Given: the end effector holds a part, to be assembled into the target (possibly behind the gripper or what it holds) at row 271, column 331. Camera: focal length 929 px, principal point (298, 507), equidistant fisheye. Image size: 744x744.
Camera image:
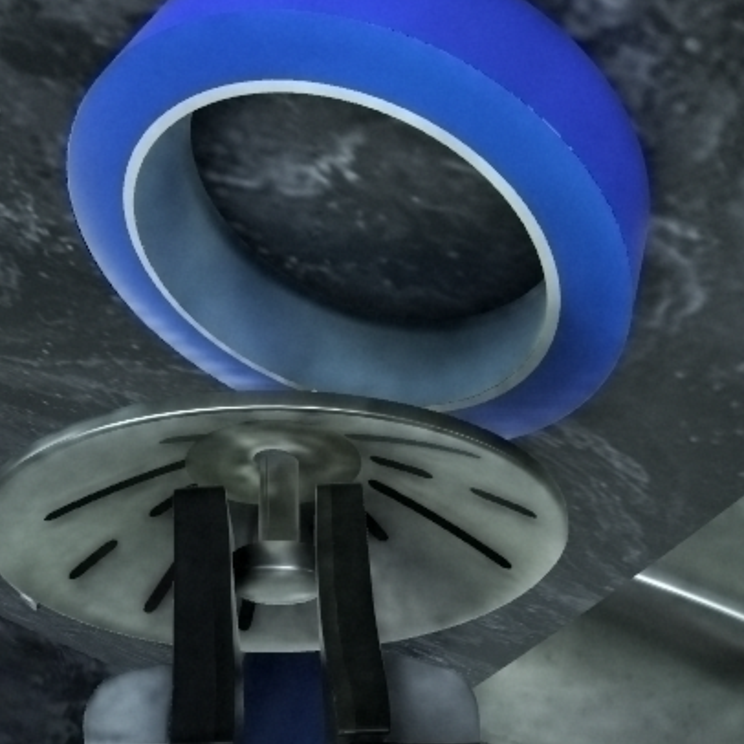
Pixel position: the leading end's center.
(272, 456)
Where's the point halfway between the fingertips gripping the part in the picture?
(270, 517)
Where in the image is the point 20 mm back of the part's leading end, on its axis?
(272, 577)
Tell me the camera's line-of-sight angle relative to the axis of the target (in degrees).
50°
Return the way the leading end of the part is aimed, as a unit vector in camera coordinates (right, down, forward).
[-0.02, -0.90, 0.44]
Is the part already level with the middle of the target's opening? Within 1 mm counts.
no
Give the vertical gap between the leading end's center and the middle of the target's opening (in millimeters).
38.7 mm
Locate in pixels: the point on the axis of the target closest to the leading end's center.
(250, 448)
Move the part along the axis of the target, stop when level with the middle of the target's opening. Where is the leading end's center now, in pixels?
(350, 277)
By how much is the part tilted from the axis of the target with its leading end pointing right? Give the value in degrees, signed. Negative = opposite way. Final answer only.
-20
